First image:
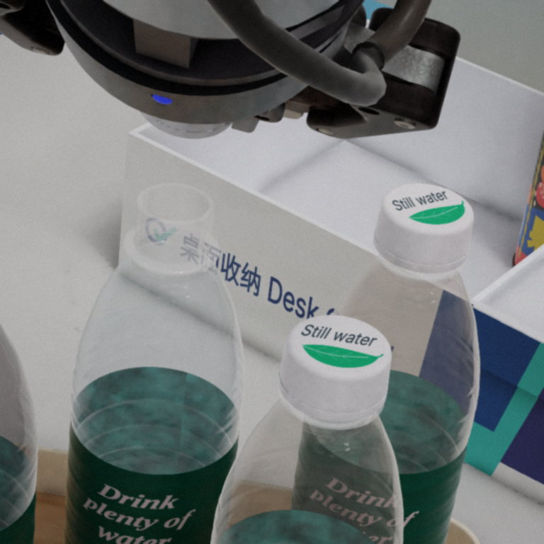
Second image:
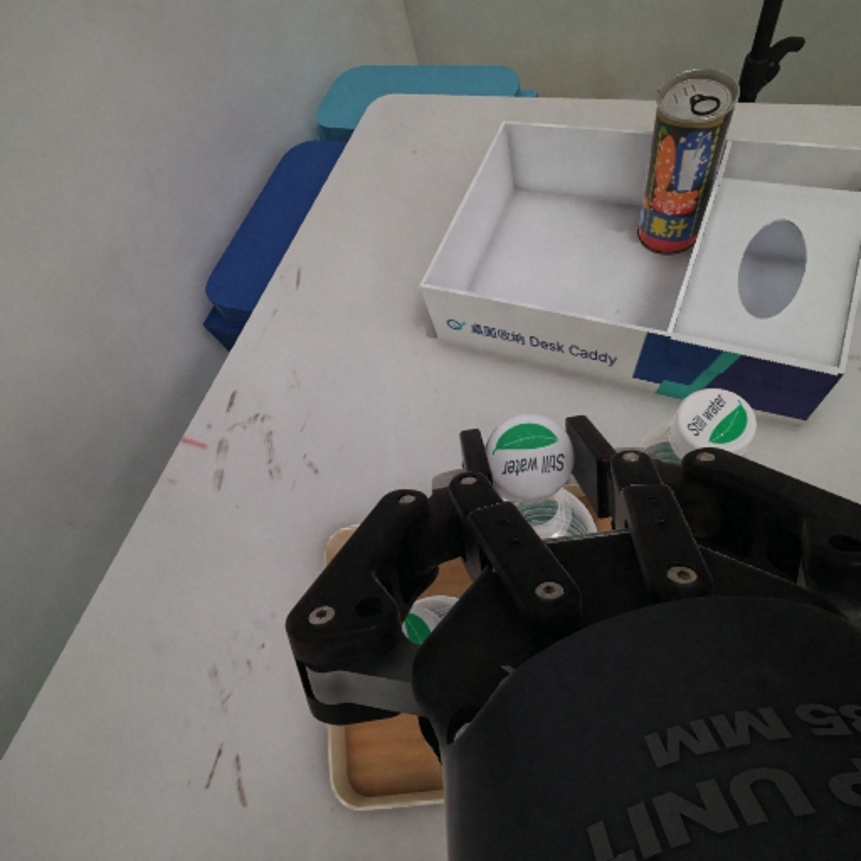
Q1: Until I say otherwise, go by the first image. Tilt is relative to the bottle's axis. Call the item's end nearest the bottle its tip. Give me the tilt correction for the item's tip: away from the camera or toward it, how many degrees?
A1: Toward the camera, 15°

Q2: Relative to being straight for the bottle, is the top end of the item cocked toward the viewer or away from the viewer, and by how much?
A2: Toward the viewer, 15°

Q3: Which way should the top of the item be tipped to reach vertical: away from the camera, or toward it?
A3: away

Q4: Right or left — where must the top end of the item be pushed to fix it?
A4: It must be pushed to the left.

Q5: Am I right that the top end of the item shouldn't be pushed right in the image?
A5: Yes

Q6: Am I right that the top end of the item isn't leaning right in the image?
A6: No

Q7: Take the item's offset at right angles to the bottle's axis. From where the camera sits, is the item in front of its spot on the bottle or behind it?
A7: behind
